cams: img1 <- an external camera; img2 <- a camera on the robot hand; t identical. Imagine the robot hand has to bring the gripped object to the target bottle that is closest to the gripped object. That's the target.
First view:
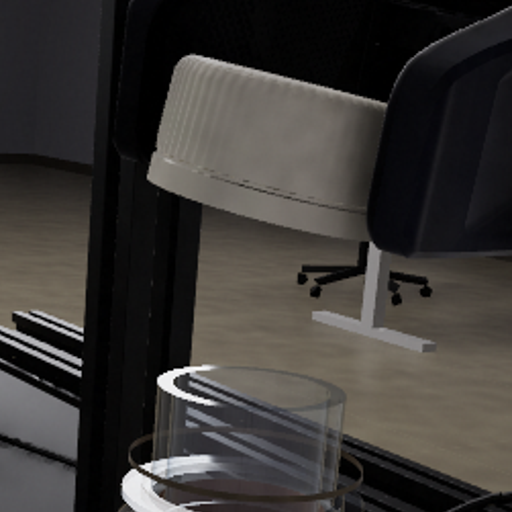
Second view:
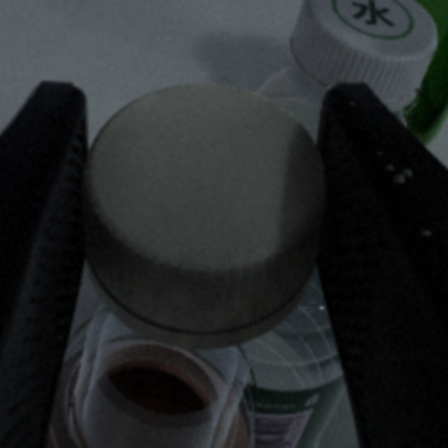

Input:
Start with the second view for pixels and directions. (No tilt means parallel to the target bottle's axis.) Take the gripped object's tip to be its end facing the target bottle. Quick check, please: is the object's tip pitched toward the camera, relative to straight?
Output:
No
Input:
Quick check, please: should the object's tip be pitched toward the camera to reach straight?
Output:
Yes
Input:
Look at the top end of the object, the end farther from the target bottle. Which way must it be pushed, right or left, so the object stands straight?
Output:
Right
